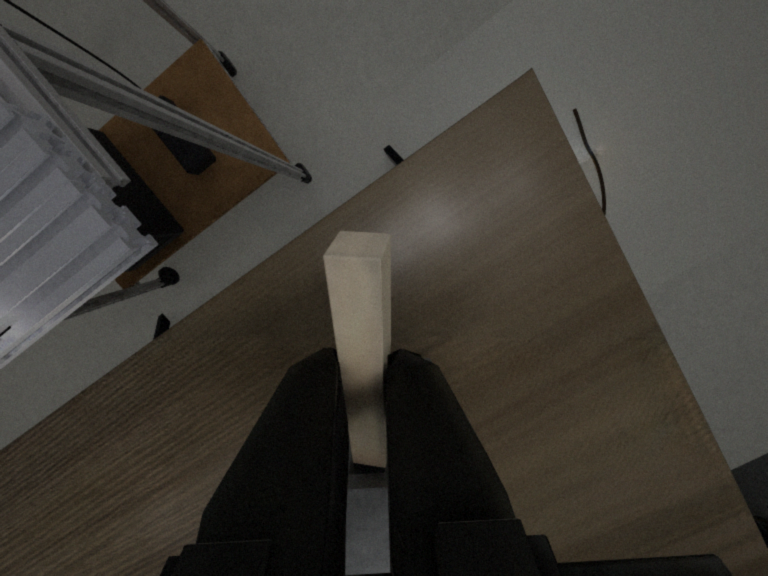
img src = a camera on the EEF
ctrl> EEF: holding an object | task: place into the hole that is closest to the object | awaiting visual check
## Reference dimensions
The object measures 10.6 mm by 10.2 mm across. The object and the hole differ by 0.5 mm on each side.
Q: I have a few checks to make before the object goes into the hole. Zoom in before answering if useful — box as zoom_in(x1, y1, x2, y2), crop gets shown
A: zoom_in(250, 260, 470, 480)
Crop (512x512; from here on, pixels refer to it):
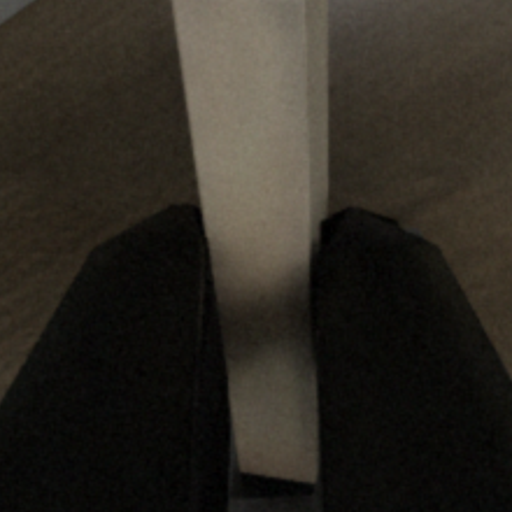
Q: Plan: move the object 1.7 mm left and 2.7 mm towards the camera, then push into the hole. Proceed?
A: No. That move goes the wrong way. Tilt the object's tail end 20° away from the camera, pivoting on its leading end. Turn it 11° counterclockwise, as seen from its tail end. Move the object 1.7 mm left and 2.7 mm away from the camera. Then push it straight in.
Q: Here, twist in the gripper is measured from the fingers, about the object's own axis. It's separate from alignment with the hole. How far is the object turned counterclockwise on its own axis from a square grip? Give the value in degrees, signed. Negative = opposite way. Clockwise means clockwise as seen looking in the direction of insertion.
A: -12
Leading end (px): (285, 437)
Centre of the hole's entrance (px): (274, 462)
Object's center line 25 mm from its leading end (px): (277, 319)
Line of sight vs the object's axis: 28°
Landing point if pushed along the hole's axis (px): (288, 476)
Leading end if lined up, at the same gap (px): (271, 424)
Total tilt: 20°
